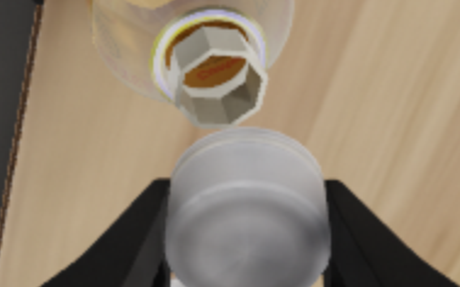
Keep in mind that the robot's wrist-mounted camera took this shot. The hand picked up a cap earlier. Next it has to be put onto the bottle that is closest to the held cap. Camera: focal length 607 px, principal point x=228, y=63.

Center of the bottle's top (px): x=221, y=90
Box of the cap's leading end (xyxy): [168, 127, 324, 250]
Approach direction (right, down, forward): [-0.20, -0.48, 0.85]
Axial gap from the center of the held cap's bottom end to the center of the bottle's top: 37 mm
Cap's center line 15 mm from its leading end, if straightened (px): x=266, y=250
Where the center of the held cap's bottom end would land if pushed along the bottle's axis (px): x=212, y=90
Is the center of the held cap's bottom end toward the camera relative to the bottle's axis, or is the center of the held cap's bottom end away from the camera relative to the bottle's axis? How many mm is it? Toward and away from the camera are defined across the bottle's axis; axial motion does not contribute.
Toward, 1 mm
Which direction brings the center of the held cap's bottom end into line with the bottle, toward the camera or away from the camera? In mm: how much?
Away, 1 mm
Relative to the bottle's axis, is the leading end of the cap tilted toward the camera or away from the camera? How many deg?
Away, 5.9 degrees
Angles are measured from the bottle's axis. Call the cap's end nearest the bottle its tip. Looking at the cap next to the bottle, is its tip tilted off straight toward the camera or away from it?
Its tip is tilted off away from the camera.
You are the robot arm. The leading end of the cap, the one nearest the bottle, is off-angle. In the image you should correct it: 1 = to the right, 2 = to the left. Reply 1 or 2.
2
